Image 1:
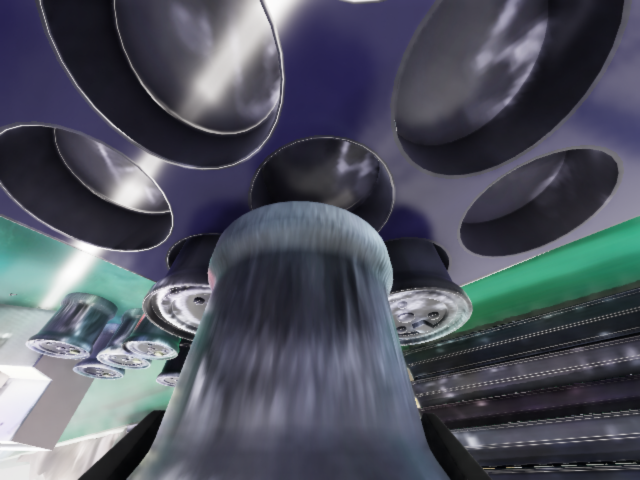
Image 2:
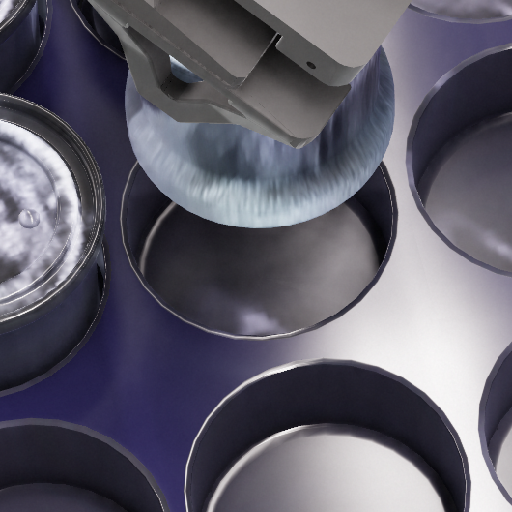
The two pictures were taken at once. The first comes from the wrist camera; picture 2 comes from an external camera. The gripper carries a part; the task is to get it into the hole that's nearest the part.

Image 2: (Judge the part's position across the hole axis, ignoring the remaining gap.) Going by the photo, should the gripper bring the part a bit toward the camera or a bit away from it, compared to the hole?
A bit toward the camera, 9.1 mm.

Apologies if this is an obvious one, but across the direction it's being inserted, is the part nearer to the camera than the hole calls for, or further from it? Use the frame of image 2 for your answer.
further

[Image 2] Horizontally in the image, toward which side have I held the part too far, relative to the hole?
The right.
